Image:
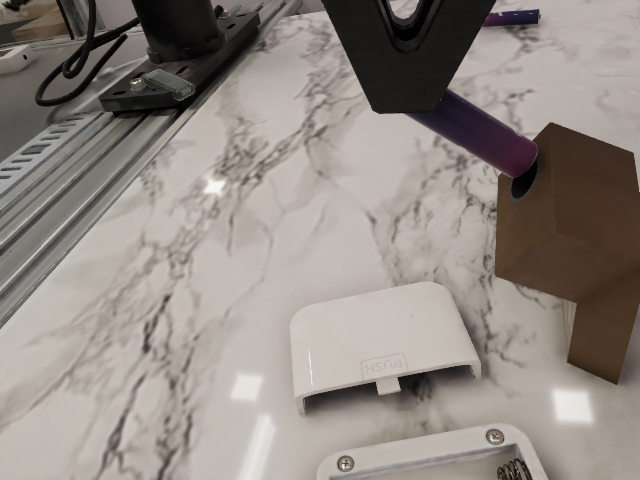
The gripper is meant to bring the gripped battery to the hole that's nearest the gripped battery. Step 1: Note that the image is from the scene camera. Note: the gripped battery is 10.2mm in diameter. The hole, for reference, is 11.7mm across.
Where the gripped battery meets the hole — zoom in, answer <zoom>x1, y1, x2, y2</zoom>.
<zoom>330, 60, 580, 310</zoom>
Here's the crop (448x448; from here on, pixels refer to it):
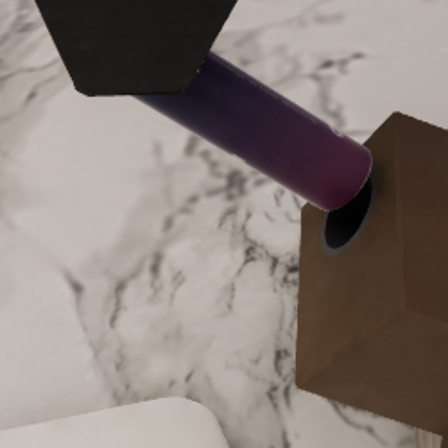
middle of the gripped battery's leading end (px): (347, 181)
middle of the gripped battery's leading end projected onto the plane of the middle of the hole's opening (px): (367, 188)
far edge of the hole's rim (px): (332, 204)
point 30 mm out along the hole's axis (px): (158, 143)

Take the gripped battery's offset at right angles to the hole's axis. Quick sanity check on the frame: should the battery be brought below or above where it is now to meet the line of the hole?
Below

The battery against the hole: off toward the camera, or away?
toward the camera

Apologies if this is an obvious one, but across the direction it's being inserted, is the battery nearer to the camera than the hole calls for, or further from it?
nearer
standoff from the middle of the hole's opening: 3.2 mm

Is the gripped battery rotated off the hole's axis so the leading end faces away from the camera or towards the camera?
away

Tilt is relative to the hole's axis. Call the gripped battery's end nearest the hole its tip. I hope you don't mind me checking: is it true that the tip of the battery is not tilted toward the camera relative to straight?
Yes

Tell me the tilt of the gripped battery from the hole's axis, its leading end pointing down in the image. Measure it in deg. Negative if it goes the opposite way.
+10
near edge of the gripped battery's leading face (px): (365, 188)
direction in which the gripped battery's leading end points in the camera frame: [0.87, 0.43, 0.25]
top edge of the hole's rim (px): (364, 172)
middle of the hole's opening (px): (347, 210)
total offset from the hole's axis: 4.8 mm
